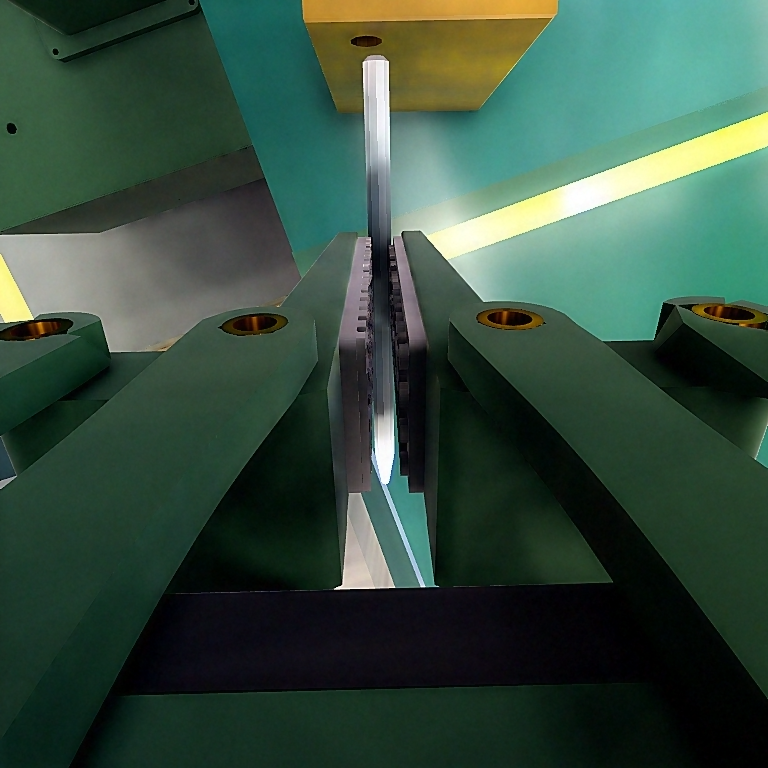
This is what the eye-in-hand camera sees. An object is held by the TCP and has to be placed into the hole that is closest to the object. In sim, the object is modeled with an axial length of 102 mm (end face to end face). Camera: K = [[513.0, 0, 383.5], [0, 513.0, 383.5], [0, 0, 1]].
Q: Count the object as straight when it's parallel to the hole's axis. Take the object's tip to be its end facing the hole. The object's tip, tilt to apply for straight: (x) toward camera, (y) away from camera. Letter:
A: y

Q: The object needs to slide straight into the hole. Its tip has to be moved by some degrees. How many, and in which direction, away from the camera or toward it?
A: 6 degrees, away from the camera.

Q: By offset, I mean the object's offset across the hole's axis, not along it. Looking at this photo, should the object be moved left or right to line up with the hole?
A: It should be moved left.

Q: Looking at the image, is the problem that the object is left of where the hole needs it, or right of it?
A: It's right of it.

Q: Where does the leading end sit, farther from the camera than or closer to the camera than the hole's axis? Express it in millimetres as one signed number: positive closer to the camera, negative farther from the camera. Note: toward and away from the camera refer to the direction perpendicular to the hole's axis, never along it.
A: 2

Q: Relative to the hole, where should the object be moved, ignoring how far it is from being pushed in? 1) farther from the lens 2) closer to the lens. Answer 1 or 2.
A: 1
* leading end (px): (375, 56)
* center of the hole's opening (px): (366, 41)
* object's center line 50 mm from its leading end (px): (381, 299)
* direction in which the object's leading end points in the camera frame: [-0.02, -0.92, -0.39]
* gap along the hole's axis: 3 mm
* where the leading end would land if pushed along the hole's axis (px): (375, 38)
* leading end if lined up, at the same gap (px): (366, 59)
